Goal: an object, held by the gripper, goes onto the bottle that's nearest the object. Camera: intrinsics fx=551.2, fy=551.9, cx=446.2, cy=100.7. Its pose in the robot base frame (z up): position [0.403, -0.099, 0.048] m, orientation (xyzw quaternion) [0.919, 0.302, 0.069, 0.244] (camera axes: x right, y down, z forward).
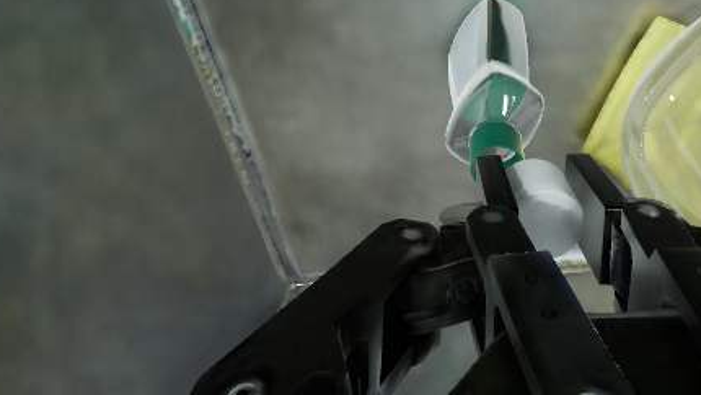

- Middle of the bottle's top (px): [498, 168]
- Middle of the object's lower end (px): [530, 192]
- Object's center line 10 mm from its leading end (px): [537, 210]
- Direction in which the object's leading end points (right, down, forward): [-0.07, -0.35, 0.94]
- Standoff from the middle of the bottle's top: 30.1 mm
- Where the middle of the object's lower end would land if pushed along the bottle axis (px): [520, 138]
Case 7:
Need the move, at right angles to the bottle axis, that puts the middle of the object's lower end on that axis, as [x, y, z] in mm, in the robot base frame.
[1.8, -15.0, 0.0]
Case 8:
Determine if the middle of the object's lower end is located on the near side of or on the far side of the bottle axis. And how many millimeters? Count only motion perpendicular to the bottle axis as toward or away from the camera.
11.8 mm to the near side
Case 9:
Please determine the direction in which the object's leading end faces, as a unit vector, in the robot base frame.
[0.02, -0.18, -0.98]
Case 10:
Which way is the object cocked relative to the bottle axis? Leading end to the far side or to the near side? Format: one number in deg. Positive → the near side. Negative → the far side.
-8
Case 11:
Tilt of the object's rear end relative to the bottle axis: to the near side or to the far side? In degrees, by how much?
8 degrees to the near side
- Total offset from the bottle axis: 15.1 mm
